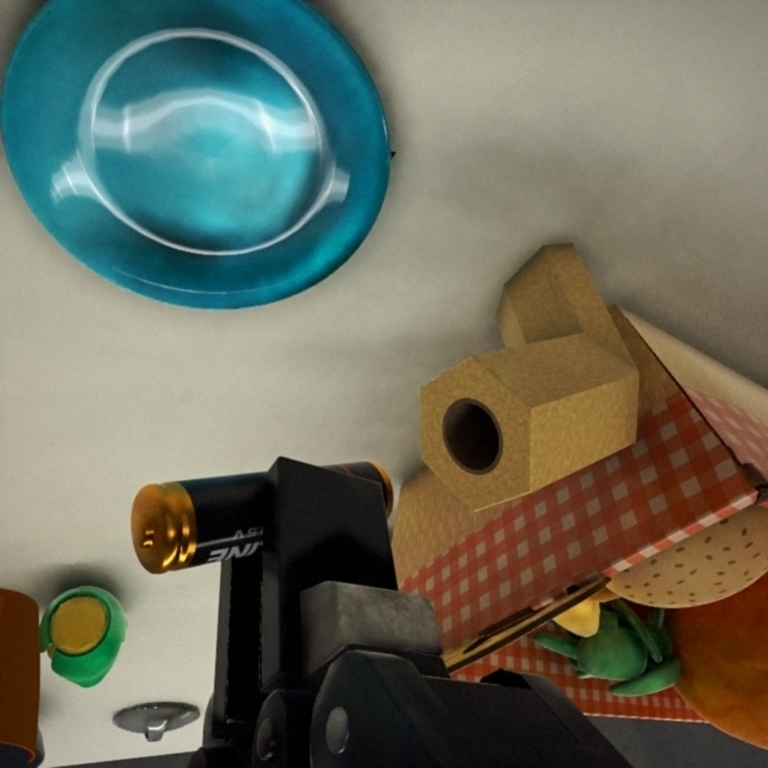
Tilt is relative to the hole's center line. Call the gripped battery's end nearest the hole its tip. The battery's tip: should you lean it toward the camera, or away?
toward

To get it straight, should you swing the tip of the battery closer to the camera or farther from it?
closer

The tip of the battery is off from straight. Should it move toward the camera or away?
toward

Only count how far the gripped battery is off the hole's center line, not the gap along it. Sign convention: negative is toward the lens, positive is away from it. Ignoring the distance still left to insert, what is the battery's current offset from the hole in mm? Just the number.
-2

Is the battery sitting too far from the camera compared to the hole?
No

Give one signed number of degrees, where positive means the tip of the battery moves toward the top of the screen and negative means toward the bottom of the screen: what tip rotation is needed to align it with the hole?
8

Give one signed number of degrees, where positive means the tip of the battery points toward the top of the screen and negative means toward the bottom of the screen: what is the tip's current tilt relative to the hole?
-8

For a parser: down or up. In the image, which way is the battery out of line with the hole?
down

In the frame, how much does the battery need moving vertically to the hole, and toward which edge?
5 mm, toward the top edge
